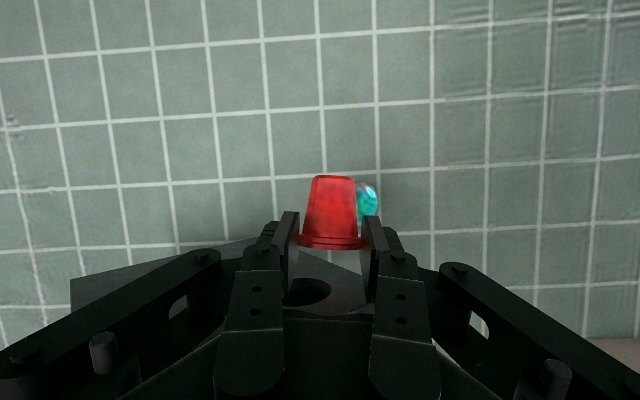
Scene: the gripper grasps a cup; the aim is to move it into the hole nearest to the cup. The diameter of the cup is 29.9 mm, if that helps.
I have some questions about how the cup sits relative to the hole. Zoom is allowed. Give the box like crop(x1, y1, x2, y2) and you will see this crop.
crop(220, 160, 440, 380)
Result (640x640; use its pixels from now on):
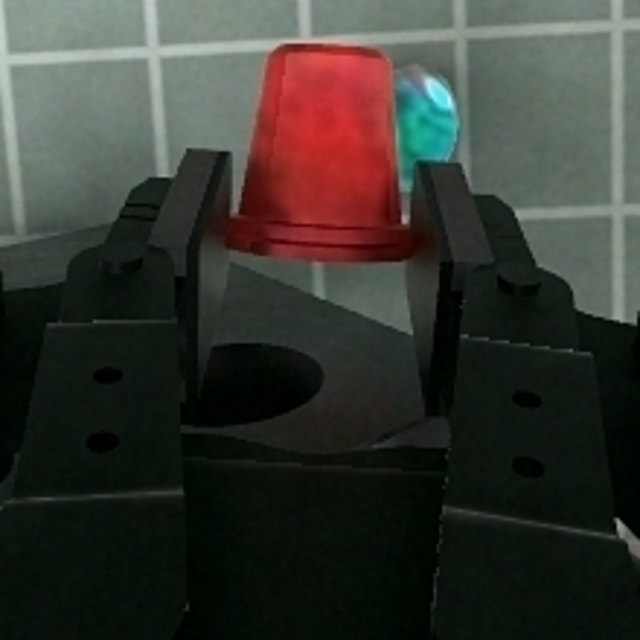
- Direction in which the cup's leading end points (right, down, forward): [-0.06, 1.00, -0.02]
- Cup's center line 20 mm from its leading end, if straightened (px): x=310, y=124

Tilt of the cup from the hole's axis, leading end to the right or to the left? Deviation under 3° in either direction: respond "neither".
Left

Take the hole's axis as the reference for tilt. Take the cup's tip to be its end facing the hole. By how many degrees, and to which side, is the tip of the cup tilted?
7° to the left
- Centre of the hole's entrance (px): x=228, y=381
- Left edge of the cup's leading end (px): x=221, y=244
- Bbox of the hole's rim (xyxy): [131, 343, 324, 427]

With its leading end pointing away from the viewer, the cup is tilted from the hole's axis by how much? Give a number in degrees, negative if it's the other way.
-11

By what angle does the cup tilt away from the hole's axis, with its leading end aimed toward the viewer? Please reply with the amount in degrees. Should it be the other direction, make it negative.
11

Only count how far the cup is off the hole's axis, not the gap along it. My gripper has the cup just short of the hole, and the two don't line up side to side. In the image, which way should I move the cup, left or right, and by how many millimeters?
Left, 15 mm

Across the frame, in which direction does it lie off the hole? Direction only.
right
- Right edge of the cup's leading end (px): x=413, y=255

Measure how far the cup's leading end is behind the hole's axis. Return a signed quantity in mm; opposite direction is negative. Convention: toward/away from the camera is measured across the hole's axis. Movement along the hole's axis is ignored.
-1
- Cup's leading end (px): x=317, y=249
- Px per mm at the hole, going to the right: 6.2
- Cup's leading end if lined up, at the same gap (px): x=219, y=254
